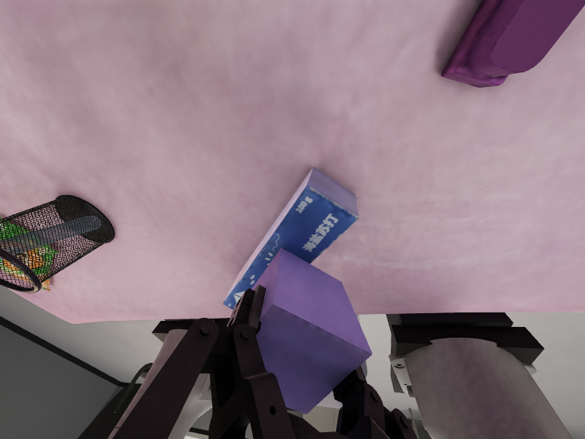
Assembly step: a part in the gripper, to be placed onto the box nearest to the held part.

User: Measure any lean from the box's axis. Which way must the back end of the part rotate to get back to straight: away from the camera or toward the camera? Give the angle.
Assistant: Away from the camera, 17°
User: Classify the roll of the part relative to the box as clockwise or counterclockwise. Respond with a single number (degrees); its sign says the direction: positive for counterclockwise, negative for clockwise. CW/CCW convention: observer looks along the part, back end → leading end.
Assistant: -1
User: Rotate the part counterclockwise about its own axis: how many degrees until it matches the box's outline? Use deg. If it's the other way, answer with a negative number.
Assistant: 1
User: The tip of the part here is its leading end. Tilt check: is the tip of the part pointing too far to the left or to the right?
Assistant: left
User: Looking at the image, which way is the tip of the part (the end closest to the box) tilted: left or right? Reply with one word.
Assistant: left
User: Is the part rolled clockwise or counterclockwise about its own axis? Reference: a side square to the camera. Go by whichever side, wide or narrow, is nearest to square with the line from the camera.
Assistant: clockwise
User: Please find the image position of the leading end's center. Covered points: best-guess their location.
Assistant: [292, 290]
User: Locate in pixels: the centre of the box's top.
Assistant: [271, 273]
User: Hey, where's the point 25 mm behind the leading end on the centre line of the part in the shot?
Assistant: [292, 310]
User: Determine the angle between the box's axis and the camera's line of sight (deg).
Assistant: 51
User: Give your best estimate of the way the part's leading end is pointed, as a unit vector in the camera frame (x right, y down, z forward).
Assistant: [-0.01, -0.30, 0.95]
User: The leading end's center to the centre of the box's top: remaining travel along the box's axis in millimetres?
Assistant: 16.2 mm
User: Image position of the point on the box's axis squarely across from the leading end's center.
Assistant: [267, 286]
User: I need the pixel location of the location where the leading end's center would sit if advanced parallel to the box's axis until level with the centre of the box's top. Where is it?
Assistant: [294, 277]
